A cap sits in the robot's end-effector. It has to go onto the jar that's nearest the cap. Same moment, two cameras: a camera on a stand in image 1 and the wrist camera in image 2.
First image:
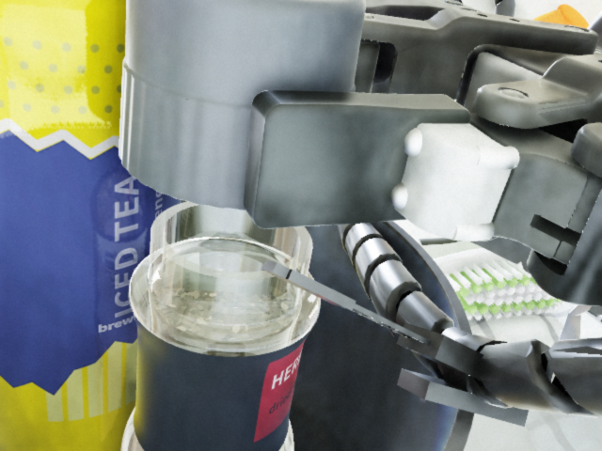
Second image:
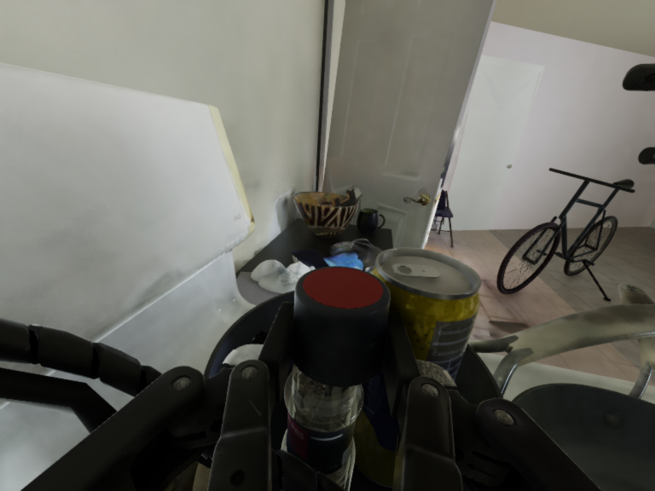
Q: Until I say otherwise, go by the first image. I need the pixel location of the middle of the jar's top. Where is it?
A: (233, 233)
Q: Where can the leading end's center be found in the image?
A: (234, 156)
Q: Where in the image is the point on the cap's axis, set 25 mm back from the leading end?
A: (245, 28)
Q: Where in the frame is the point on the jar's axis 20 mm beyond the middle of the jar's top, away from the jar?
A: (243, 143)
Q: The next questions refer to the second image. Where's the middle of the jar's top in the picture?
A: (325, 370)
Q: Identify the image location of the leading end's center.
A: (337, 347)
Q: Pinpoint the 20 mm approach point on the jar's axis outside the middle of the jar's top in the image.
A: (328, 338)
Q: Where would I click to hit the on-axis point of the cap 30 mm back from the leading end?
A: (342, 292)
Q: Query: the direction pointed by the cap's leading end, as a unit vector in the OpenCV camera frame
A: [-0.06, 0.93, 0.36]
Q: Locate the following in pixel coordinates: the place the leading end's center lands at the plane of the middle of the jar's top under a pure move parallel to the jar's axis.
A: (334, 371)
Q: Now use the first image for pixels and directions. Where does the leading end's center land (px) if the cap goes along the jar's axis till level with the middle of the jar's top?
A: (227, 223)
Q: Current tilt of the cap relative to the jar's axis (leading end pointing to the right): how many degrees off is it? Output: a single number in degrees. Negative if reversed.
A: 1
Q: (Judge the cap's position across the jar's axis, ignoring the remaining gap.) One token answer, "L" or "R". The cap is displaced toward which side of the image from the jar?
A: L
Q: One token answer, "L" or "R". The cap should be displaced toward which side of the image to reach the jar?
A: R
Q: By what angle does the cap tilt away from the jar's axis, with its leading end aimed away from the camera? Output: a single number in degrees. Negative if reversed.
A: 1
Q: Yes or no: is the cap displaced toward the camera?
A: No
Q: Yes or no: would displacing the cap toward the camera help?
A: Yes
